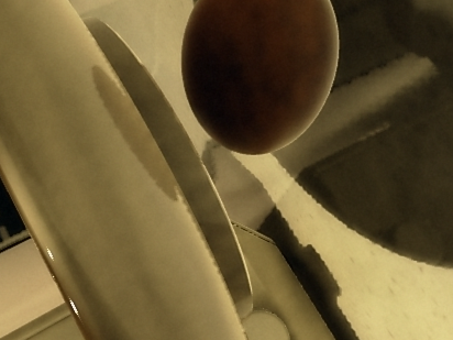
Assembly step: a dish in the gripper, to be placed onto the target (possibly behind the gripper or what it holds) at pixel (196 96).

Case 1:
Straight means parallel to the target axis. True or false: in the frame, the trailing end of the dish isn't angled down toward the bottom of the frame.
False
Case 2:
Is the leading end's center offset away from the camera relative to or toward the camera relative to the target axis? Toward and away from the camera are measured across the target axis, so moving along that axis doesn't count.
Away
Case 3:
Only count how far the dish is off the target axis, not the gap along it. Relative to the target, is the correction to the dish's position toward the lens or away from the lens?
Toward the lens
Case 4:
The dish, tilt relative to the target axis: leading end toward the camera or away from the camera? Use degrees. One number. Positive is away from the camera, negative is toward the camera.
-1
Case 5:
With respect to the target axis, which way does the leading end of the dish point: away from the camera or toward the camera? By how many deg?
Toward, 1 deg
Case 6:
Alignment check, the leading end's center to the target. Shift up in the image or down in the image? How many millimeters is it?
Up, 13.9 mm
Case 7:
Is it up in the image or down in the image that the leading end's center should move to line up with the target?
Up
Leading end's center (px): (161, 170)
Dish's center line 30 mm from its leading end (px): (57, 225)
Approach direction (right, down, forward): [0.86, -0.40, 0.30]
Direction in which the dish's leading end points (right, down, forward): [0.85, -0.43, 0.29]
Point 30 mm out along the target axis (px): (93, 142)
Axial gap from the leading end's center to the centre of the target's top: 16.4 mm
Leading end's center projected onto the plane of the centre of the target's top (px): (213, 145)
